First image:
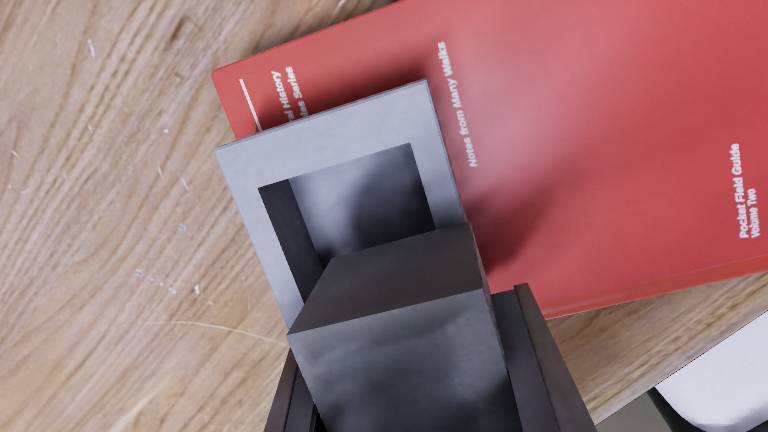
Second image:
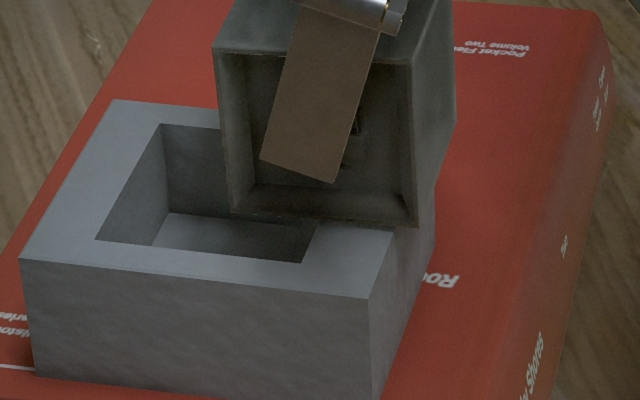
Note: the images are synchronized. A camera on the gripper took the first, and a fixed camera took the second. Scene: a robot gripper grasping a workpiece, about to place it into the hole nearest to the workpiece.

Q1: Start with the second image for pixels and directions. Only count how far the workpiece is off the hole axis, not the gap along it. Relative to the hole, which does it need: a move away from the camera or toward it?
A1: toward
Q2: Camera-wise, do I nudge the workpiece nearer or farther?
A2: nearer
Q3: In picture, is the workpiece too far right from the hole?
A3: Yes
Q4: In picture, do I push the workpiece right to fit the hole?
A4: No
